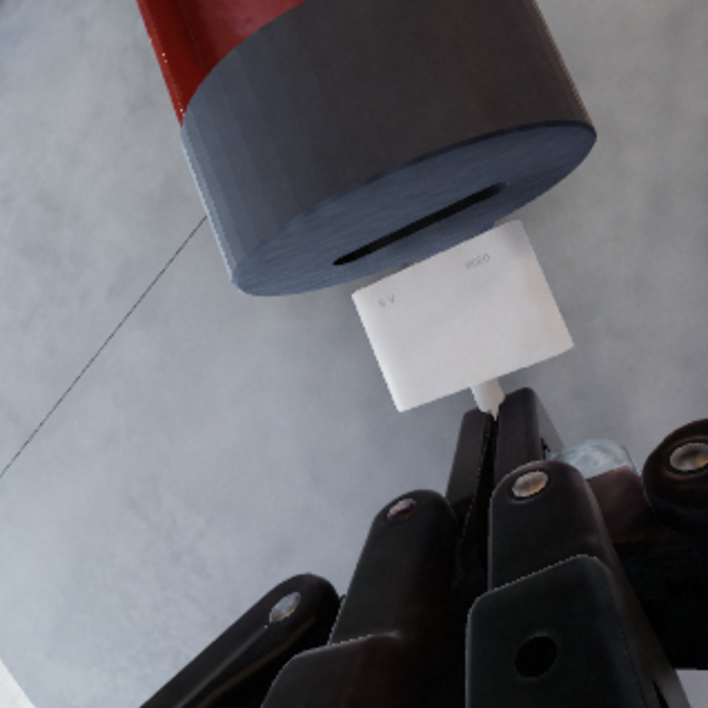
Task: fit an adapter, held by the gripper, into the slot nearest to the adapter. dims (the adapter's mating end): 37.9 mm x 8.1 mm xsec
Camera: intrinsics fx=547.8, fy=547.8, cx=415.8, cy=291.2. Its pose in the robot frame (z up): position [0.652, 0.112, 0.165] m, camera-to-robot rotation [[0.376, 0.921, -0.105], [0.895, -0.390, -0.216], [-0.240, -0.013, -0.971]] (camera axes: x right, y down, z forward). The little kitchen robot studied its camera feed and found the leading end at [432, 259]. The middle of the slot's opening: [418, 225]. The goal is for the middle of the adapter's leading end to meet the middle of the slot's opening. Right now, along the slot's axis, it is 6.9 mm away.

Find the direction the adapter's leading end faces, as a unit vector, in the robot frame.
[-1.00, 0.01, 0.03]
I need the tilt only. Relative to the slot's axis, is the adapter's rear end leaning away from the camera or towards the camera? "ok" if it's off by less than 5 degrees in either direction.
ok
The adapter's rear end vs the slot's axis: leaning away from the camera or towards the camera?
away
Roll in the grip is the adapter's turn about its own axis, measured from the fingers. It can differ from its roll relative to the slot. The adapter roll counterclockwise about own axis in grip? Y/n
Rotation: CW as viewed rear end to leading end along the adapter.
yes
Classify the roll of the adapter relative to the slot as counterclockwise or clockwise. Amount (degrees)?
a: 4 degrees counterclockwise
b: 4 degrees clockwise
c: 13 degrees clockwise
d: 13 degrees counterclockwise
a
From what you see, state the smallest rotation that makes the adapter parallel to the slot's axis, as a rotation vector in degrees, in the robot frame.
[0, -2, 0]
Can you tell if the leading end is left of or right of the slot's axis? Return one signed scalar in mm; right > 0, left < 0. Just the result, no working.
0.1
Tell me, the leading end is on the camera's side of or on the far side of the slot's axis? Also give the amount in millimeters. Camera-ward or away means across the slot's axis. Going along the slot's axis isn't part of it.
2.4 mm to the far side
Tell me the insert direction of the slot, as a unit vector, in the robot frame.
[-1.00, 0.00, 0.00]
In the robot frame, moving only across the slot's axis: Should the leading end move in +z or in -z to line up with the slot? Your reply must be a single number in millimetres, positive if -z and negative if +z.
-2.4
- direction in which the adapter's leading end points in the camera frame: [-0.38, -0.92, 0.08]
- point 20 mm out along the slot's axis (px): [456, 319]
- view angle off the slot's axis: 78 degrees
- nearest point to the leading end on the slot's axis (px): [431, 257]
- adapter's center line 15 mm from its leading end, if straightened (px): [460, 328]
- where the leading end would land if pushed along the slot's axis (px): [419, 228]
